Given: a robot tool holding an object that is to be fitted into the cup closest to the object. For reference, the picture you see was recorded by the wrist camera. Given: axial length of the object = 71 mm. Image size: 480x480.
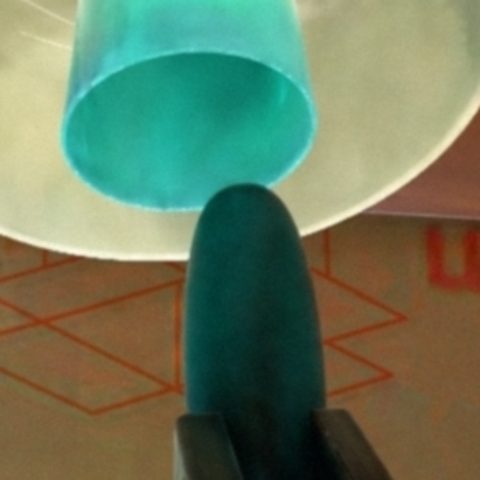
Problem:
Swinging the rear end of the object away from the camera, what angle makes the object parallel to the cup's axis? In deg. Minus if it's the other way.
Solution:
-1

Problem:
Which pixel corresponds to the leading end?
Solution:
(241, 193)

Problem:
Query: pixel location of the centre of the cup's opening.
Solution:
(187, 139)

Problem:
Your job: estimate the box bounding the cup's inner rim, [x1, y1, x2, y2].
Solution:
[67, 54, 311, 208]

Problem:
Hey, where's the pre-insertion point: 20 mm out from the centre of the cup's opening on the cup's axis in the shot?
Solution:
(189, 229)

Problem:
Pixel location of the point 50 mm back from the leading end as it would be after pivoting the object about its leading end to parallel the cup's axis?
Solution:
(254, 443)

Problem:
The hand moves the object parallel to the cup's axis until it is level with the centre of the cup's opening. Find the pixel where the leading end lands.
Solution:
(238, 134)
